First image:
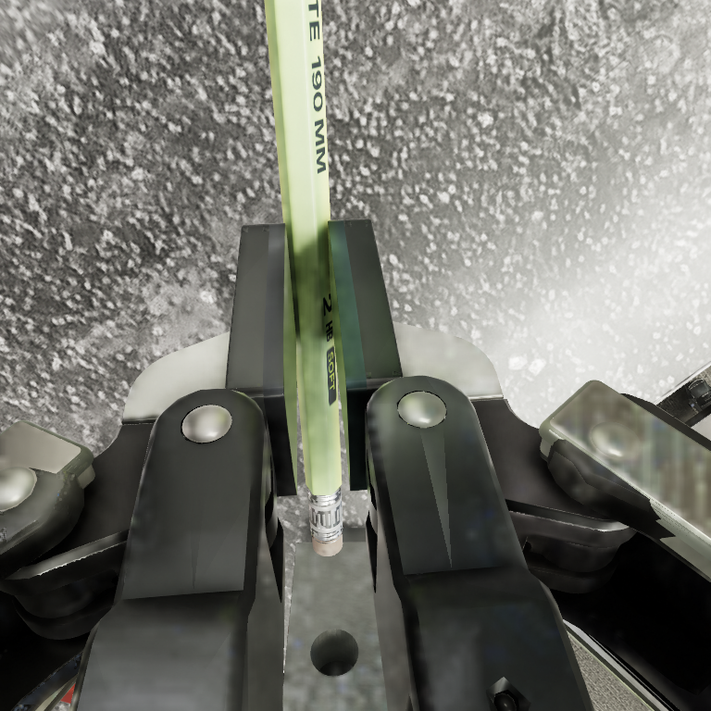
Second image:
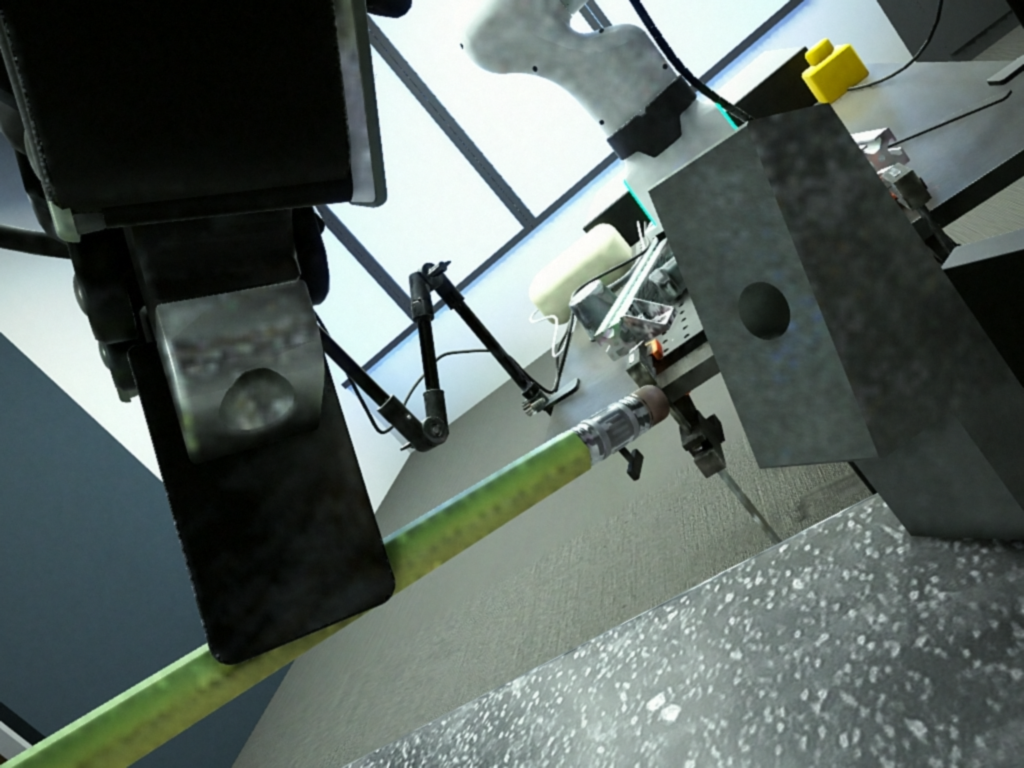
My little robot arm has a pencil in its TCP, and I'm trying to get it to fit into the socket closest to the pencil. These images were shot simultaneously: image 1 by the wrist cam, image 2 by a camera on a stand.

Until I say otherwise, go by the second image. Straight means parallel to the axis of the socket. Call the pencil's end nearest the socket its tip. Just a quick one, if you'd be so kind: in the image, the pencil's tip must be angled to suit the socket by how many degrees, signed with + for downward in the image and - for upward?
+4°

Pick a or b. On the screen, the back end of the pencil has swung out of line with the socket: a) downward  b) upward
a

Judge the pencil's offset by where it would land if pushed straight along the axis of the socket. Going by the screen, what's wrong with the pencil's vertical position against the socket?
It's low

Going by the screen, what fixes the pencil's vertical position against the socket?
Bring it higher

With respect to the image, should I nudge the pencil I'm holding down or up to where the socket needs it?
up
